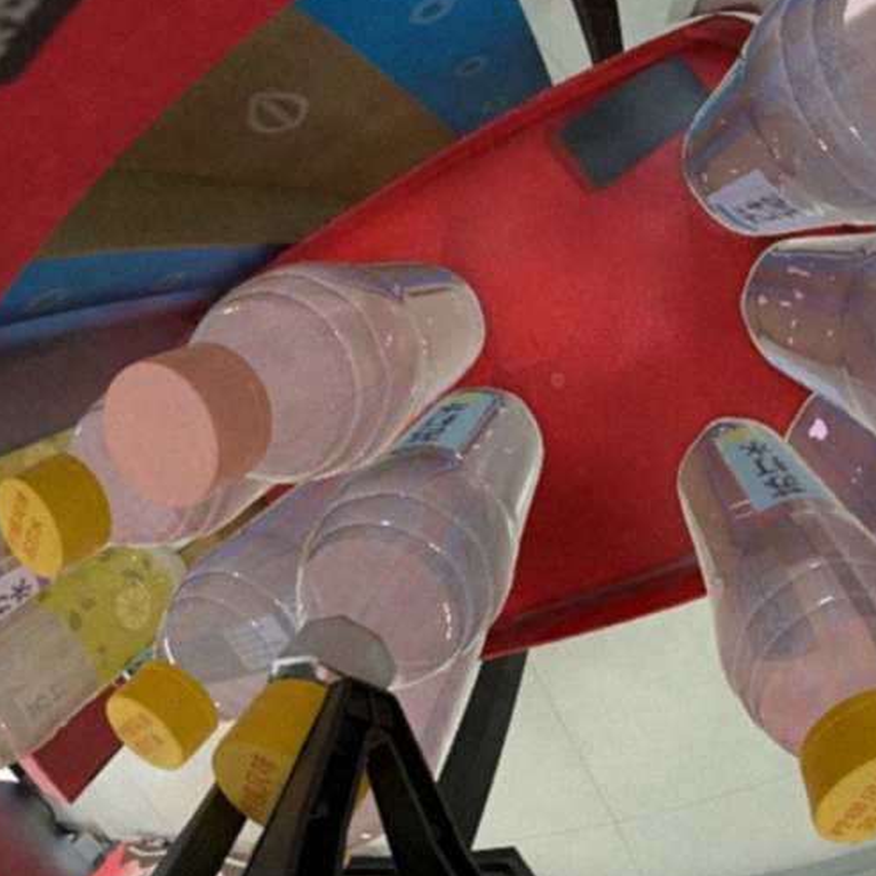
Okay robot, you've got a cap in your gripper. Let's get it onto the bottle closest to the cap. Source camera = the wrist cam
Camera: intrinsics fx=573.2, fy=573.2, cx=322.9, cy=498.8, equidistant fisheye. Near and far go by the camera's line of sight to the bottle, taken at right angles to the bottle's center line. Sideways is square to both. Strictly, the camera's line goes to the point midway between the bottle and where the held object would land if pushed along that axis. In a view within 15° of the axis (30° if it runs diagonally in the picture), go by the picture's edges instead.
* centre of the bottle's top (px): [316, 701]
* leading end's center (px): [317, 736]
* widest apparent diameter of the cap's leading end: 146 px
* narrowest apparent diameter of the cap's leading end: 87 px
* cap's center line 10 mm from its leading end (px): [295, 767]
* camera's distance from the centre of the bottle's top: 12.7 cm
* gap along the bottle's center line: 5.4 mm
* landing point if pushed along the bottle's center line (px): [327, 720]
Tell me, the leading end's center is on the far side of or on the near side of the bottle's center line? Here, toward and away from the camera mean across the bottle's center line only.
far side
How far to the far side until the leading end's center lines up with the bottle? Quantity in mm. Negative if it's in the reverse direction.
-3.4
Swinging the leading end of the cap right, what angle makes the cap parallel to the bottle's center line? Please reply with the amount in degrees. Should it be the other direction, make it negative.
-1
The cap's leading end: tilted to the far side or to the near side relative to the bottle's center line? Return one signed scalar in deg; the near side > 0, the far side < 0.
-1
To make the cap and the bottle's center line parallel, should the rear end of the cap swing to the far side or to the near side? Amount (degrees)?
1° to the far side
